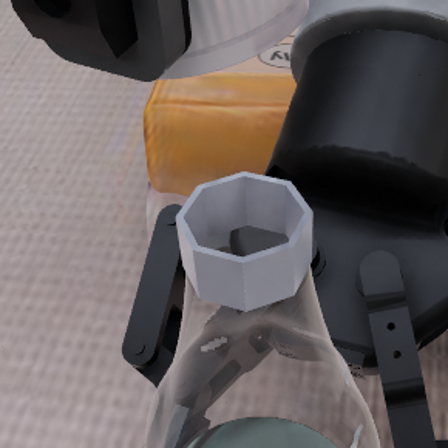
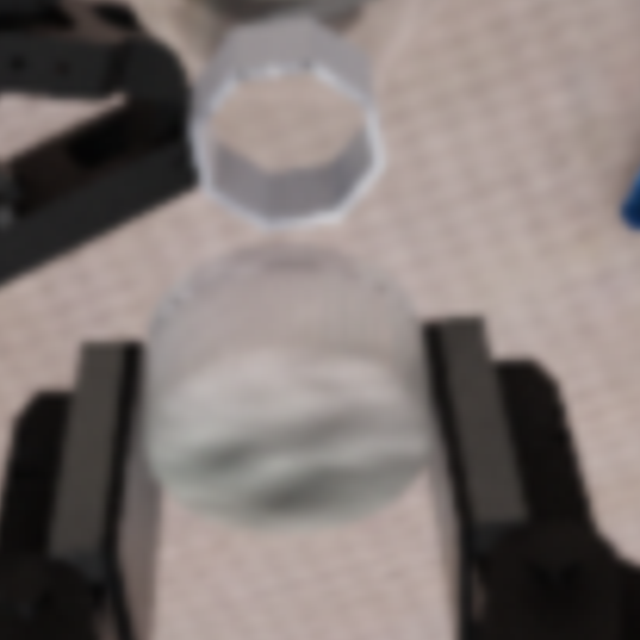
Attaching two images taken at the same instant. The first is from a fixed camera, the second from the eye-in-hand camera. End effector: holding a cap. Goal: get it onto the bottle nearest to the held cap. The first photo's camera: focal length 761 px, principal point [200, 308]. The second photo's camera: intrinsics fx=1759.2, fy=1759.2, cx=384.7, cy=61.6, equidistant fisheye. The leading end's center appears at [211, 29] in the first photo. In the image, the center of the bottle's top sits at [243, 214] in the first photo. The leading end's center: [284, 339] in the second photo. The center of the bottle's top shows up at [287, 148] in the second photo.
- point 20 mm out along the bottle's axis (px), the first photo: [238, 126]
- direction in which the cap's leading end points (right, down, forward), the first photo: [0.28, 0.71, 0.65]
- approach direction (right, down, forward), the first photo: [0.09, 0.67, 0.74]
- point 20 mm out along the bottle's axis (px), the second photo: [287, 230]
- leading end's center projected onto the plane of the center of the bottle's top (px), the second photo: [284, 176]
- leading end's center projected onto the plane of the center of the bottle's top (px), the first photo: [226, 206]
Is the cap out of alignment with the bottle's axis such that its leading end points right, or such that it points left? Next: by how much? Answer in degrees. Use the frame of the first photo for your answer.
right, 11°
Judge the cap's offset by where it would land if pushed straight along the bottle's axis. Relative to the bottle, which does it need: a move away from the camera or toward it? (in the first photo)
toward
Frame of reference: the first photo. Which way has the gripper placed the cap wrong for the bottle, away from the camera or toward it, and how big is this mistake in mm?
Away from the camera, 3 mm.
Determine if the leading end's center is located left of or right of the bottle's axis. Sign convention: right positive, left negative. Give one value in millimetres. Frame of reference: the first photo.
-3
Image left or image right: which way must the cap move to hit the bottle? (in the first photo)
Image right
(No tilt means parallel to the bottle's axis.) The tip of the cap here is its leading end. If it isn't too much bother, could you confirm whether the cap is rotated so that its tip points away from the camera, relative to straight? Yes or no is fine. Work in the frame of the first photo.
No
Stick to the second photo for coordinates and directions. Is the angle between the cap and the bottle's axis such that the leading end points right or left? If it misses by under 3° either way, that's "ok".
ok
